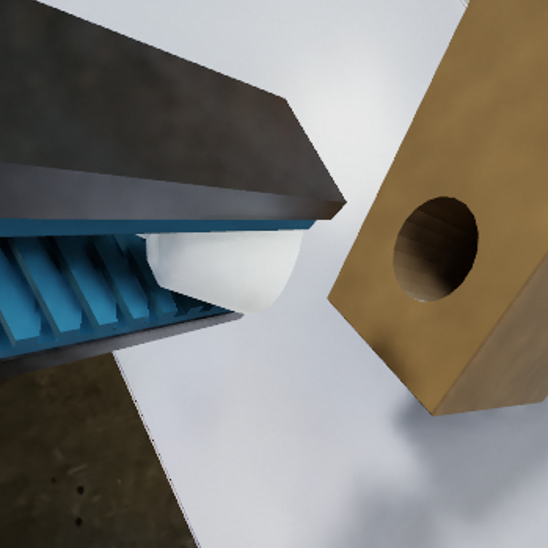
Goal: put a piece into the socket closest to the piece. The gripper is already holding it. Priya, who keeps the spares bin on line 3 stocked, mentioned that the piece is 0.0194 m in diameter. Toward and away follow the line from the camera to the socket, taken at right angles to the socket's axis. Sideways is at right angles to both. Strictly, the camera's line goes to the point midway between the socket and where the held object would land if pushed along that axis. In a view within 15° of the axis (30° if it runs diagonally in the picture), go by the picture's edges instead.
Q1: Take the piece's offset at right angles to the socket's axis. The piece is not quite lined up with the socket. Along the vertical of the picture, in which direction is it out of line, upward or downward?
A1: Downward
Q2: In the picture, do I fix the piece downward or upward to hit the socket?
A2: Fix it upward in the picture.
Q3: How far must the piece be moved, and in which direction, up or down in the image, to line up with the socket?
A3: 8.7 mm up
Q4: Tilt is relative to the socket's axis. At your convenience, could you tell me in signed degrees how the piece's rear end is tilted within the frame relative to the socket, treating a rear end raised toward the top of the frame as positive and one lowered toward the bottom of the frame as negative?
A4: +8°
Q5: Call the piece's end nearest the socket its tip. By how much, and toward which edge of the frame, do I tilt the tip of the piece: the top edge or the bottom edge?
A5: 8° toward the top edge
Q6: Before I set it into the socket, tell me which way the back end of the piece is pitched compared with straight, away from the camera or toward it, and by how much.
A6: Away from the camera by 8°
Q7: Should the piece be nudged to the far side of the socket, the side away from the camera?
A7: No
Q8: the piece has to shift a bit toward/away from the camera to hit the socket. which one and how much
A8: toward, 3.2 mm
